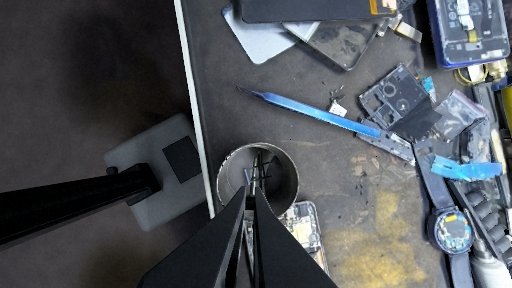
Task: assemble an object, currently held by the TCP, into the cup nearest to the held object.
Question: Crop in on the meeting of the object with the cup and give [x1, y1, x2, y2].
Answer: [160, 90, 340, 270]
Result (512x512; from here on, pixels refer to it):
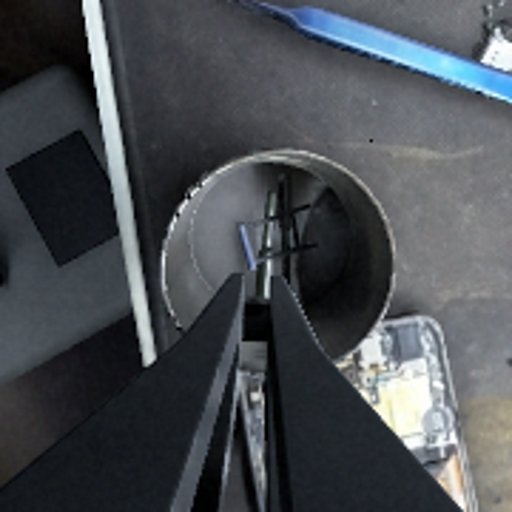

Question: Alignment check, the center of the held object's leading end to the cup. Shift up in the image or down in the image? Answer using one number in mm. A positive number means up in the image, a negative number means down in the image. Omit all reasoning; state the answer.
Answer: 11.7

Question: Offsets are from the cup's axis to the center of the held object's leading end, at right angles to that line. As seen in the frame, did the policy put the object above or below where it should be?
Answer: Below

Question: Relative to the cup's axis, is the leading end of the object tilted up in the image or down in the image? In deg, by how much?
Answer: Hard to tell from this view: somewhere between 28° up and 5° down. I'd look again from closer, or from another side.

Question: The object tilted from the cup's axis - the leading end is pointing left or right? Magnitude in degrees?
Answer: Can't tell exactly from this view: probably between 5° left and 29° right. A closer look or another angle would help.

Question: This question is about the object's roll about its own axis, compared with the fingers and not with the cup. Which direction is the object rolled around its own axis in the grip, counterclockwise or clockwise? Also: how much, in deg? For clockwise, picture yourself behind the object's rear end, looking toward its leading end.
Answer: Clockwise, 1°

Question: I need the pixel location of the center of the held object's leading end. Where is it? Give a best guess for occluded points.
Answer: (255, 315)

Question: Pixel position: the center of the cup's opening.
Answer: (279, 264)

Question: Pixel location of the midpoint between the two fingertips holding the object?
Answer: (257, 294)

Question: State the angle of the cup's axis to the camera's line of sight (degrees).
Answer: 10°

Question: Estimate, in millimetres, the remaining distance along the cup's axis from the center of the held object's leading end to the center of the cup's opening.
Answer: Unclear from nearly end-on: about 0 to 7 mm. A side view would help.

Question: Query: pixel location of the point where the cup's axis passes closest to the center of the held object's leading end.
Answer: (279, 265)

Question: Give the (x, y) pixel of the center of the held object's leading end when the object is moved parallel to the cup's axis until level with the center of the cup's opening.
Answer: (255, 313)
